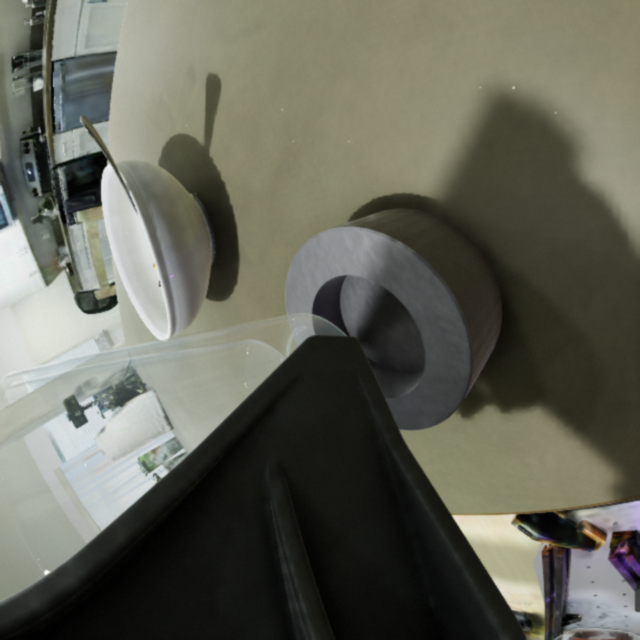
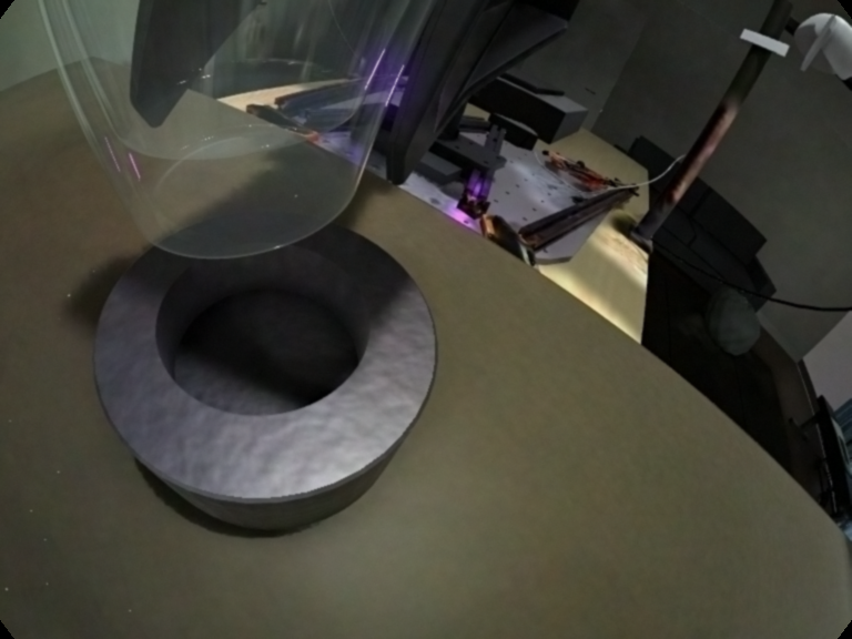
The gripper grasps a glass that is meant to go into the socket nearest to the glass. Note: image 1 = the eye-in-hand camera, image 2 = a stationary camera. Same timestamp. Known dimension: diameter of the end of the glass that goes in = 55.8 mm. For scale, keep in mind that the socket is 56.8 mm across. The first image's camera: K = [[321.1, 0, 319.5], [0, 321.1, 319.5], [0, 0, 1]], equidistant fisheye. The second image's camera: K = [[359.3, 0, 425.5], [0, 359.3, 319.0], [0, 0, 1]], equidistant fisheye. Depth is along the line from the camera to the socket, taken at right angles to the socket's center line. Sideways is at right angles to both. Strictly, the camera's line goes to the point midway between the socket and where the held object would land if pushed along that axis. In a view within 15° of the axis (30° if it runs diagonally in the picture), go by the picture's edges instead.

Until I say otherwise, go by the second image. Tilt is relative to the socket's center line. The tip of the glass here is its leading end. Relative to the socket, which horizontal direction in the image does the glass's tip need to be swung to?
Left
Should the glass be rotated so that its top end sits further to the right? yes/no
yes
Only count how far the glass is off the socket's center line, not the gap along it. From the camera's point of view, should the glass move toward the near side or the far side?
Toward the near side.
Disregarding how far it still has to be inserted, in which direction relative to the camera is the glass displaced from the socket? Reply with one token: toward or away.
away
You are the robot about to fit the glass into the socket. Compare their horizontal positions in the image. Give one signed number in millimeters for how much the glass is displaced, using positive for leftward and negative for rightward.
+3.5 mm
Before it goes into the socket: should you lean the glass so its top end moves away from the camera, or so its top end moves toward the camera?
away
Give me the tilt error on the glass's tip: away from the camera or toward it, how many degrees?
Away from the camera, 5°
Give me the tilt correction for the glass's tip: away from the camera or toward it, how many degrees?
Toward the camera, 5°
